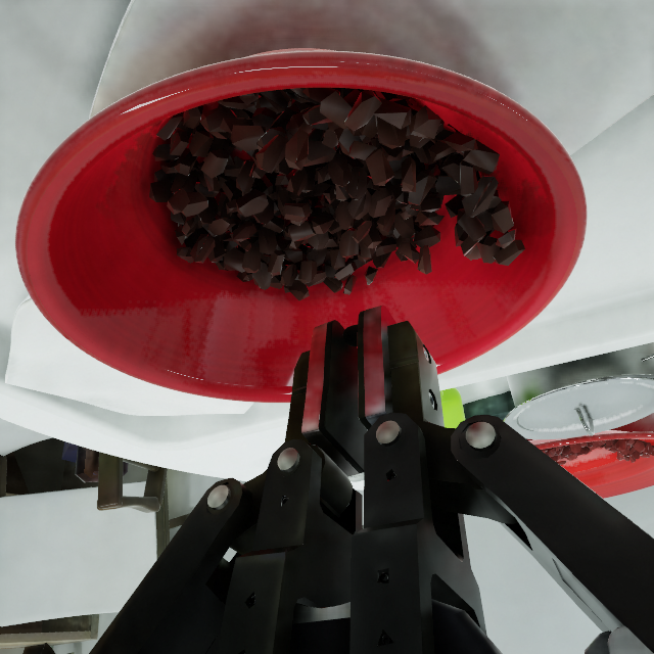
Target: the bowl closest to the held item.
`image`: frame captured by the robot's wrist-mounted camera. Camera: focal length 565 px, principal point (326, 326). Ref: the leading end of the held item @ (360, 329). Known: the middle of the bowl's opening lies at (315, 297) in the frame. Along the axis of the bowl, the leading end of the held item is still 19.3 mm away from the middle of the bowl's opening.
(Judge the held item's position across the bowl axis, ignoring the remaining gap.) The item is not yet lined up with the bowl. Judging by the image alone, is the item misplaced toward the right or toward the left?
Toward the right
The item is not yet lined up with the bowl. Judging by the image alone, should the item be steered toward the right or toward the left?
Toward the left
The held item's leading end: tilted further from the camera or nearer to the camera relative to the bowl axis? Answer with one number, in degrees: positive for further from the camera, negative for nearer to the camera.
0
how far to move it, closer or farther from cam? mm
farther, 11.7 mm
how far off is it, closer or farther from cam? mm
closer, 11.7 mm
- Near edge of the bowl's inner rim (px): (285, 86)
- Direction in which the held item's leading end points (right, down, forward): [-0.07, -0.86, 0.51]
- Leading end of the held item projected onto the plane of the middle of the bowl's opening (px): (354, 272)
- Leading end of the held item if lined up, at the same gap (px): (319, 352)
